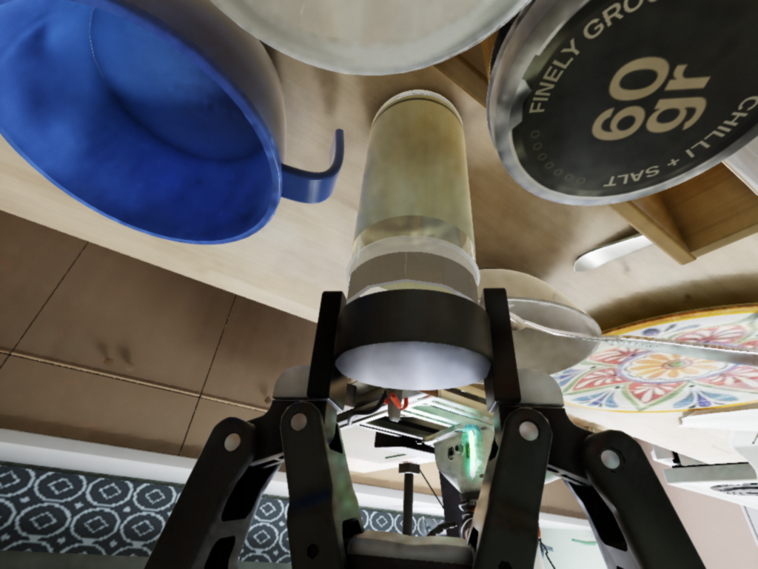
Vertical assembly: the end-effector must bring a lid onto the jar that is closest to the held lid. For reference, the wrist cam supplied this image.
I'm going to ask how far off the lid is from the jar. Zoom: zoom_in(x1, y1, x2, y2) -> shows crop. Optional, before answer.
zoom_in(320, 180, 540, 400)
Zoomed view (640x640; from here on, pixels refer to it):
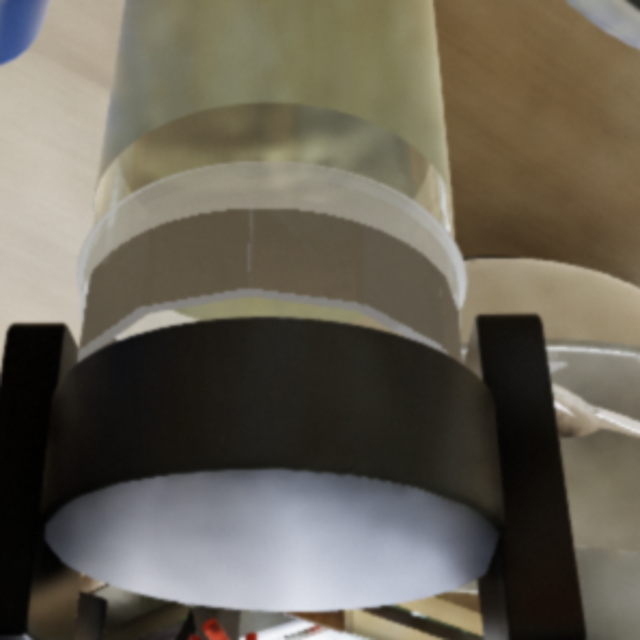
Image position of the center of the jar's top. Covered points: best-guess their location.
x=264, y=401
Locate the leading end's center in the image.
x=269, y=424
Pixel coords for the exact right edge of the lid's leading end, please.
x=495, y=429
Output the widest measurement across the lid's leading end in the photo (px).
444 px
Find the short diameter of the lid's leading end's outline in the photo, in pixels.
183 px
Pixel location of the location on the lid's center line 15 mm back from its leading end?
x=268, y=550
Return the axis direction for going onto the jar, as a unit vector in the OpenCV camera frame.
[0.08, -0.82, 0.56]
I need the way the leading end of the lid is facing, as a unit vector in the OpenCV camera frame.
[0.06, -0.86, 0.50]
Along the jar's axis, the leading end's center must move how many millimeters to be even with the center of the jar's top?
2.0 mm
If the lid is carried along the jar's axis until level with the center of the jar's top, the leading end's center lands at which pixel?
x=270, y=408
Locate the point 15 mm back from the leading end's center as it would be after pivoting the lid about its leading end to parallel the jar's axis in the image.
x=266, y=546
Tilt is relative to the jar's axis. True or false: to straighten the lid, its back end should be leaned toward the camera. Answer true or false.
true
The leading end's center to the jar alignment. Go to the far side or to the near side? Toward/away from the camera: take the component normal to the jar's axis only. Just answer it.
near side
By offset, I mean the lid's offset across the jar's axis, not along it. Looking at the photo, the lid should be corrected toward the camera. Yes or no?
Yes
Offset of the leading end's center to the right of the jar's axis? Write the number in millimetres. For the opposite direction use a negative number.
+0.7
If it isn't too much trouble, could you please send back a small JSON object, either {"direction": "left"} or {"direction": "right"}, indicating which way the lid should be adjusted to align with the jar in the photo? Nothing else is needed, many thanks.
{"direction": "left"}
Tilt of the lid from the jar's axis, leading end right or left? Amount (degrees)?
left, 1°
